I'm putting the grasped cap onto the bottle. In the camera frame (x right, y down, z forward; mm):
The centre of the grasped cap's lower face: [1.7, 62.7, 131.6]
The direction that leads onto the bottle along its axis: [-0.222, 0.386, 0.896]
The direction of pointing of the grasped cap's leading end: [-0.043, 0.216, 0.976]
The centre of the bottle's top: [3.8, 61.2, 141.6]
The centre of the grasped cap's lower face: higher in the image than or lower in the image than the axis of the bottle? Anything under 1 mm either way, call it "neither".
Lower
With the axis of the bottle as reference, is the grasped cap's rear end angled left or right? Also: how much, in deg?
Left, 10 degrees
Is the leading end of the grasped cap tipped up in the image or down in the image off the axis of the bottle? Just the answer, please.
Up
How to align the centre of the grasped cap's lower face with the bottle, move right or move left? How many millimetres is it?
Right, 3.9 mm
